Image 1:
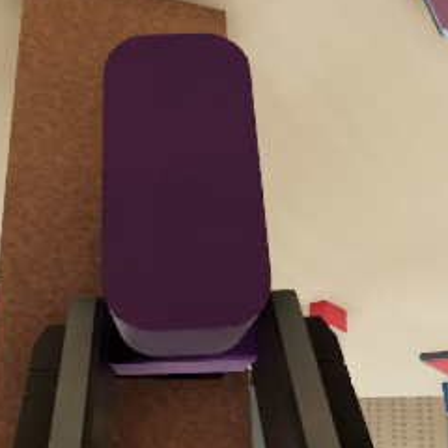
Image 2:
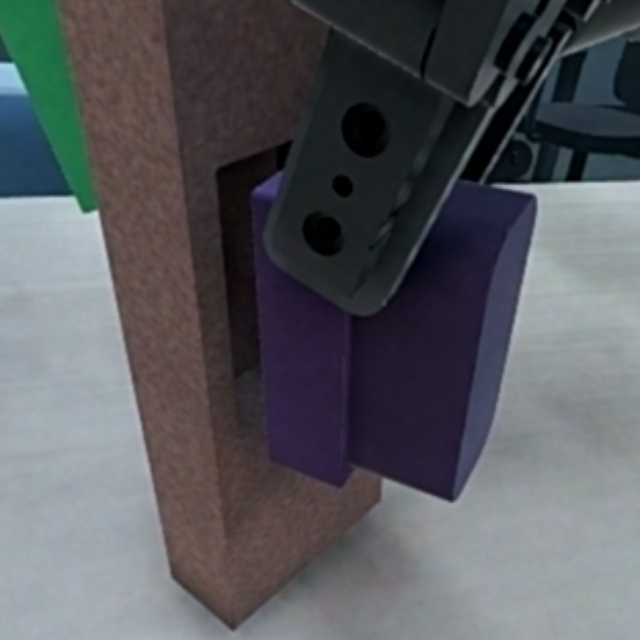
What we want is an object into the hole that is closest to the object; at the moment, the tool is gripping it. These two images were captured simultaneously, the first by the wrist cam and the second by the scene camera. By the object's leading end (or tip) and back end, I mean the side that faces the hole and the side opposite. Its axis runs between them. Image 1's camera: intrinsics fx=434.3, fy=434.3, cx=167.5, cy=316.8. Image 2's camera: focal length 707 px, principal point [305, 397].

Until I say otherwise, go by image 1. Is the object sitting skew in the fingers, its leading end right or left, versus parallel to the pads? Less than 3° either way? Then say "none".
none
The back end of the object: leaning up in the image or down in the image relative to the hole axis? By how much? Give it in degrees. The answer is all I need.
0°
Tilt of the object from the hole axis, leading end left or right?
Right
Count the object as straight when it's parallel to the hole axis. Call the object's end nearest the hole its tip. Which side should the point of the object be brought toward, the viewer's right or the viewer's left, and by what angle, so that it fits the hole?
The viewer's left, 14°
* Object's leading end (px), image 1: [176, 257]
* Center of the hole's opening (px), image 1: [162, 265]
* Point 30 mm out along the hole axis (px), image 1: [195, 213]
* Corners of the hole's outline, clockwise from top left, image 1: [105, 158], [214, 173], [224, 379], [100, 377]
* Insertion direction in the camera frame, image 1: [-0.24, 0.26, 0.94]
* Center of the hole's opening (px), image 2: [286, 292]
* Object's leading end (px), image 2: [300, 307]
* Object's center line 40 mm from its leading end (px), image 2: [489, 361]
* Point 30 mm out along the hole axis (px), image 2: [399, 346]
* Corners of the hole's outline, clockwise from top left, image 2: [214, 168], [340, 122], [334, 377], [238, 442]
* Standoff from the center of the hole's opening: 0.0063 m
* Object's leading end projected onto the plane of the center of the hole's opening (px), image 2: [278, 296]
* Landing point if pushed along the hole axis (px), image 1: [170, 266]
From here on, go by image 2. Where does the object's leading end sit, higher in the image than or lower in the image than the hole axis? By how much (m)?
Lower, 0.0014 m
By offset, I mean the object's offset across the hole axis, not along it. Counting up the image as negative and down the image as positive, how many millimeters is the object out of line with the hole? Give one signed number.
+1.4 mm
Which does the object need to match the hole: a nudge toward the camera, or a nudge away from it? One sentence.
It needs a nudge away from the camera.
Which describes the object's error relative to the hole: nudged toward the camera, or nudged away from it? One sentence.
It's nudged toward the camera.
